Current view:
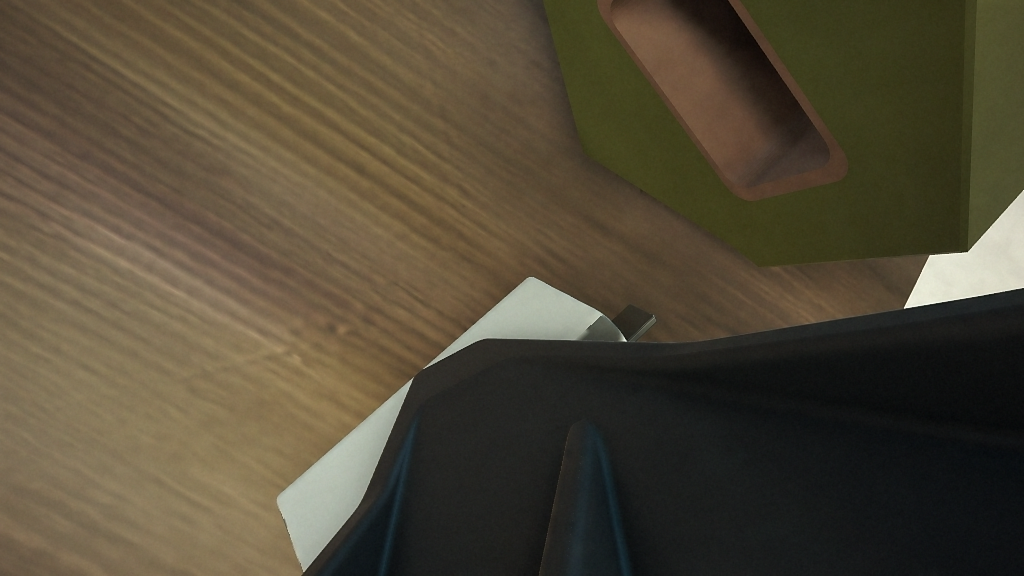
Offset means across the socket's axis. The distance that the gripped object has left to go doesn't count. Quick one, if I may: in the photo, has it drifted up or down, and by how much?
Down, 24.1 mm

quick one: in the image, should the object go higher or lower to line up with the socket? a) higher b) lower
a

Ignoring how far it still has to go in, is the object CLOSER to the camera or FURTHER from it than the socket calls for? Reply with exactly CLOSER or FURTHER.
FURTHER
